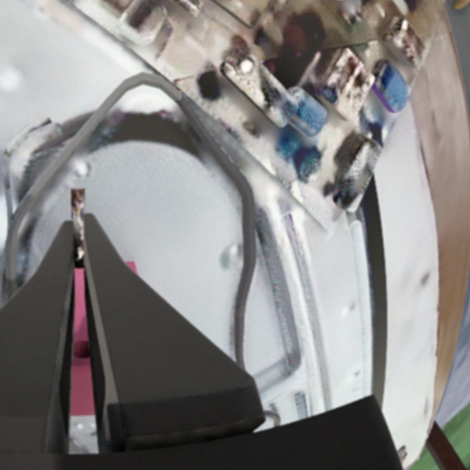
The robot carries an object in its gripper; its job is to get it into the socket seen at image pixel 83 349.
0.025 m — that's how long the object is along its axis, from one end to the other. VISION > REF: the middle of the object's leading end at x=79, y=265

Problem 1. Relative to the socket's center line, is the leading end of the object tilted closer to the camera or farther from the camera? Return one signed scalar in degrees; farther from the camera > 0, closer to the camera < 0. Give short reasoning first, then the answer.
Leading end at x=79, y=265
20 mm back along its center line: x=76, y=204
If it were straight, that would be at x=76, y=206
The difference has a component of 2.6 px farther from the camera
At about 1.24 px/mm, that's 2.6 / 1.24 = 2.1 mm
Its back end leans asin(2.1 / 20) = 6° that way, so its leading end points closer to the camera
Answer: -6

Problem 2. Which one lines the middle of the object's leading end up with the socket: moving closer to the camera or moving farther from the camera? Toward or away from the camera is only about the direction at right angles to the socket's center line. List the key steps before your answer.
Leading end at x=79, y=265, socket at x=83, y=349
Gap along the axis ≈ 28.6 mm
Pushed straight in, it lands at x=82, y=334
Its miss has a component of 15.2 px farther from the camera
Scale that way ≈ 1.9 px/mm
Offset = 15.2 / 1.9 = 8.0 mm
Answer: closer

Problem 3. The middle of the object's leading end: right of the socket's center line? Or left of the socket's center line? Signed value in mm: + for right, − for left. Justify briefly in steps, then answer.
Leading end at x=79, y=265, socket at x=83, y=349
Gap along the axis ≈ 28.6 mm
Pushed straight in, it lands at x=82, y=334
Its miss has a component of 0.1 px left
Scale that way ≈ 2.94 px/mm
Offset = 0.1 / 2.94 = 0.0 mm
Answer: 0.0
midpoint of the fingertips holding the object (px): x=78, y=231
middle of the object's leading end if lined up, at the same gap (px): x=80, y=279
